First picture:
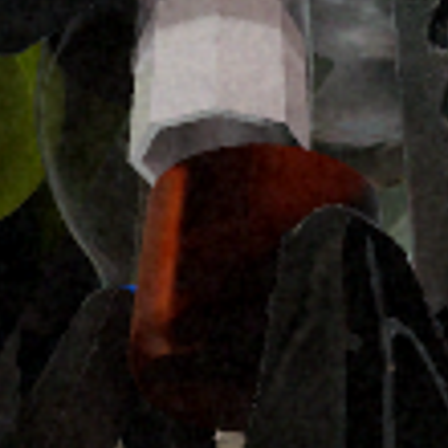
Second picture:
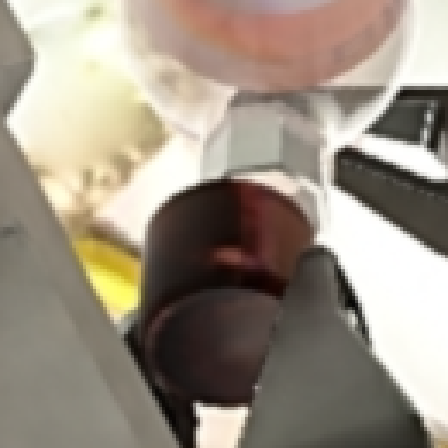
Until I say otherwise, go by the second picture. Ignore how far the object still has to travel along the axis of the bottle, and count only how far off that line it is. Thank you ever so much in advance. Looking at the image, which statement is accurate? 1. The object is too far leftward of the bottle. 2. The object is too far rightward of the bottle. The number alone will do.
1
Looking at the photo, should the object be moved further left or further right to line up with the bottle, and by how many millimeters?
Further right, 5.3 mm
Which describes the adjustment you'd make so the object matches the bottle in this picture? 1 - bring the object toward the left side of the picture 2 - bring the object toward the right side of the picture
2
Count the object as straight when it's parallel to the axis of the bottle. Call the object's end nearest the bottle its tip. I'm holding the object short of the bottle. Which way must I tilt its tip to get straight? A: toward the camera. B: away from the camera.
B
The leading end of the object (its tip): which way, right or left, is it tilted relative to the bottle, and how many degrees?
Left, 2°
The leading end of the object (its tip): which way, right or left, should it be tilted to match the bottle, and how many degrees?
Right, 2°
